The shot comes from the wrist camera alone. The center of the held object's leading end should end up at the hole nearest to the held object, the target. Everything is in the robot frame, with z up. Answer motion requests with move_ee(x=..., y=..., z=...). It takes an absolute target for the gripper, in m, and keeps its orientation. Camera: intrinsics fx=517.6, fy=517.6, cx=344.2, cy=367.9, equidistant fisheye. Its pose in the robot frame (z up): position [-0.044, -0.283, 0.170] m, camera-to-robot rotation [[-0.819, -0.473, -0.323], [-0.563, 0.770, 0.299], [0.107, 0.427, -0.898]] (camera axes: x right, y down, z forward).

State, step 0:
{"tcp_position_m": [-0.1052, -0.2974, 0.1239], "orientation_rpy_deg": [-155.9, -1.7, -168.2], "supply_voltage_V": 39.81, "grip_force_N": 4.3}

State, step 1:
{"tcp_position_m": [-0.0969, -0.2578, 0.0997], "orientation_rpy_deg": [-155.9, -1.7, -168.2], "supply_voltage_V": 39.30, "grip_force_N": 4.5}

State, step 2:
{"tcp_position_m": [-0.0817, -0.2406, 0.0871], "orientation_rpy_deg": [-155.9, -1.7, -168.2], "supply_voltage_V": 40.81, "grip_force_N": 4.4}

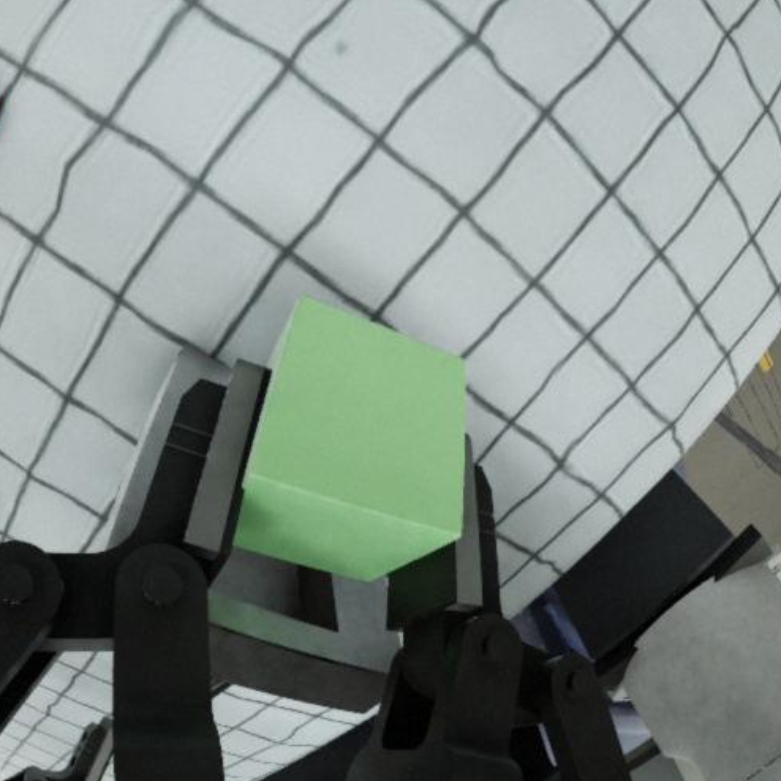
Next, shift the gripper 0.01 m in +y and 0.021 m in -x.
move_ee(x=-0.1027, y=-0.2306, z=0.0871)
